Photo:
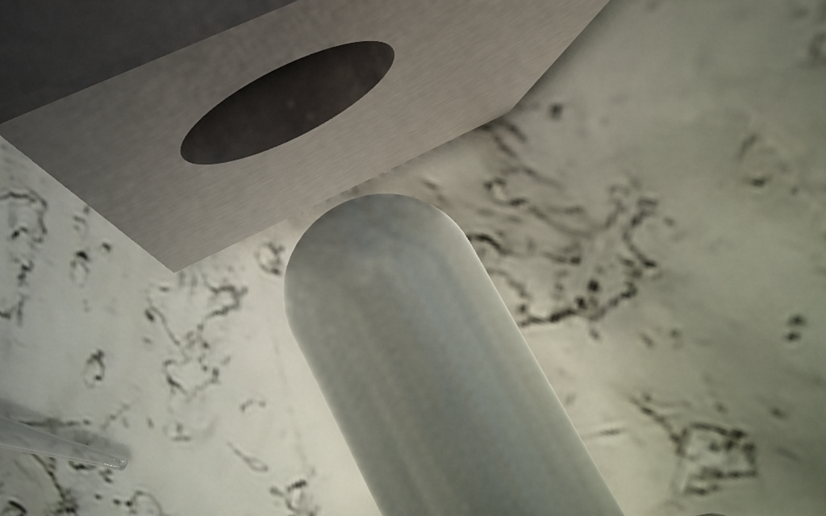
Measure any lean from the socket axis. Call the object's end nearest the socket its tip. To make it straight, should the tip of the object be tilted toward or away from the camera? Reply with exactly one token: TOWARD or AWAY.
TOWARD
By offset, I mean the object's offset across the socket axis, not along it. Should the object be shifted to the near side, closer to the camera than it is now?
Yes
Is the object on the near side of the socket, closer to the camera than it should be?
No
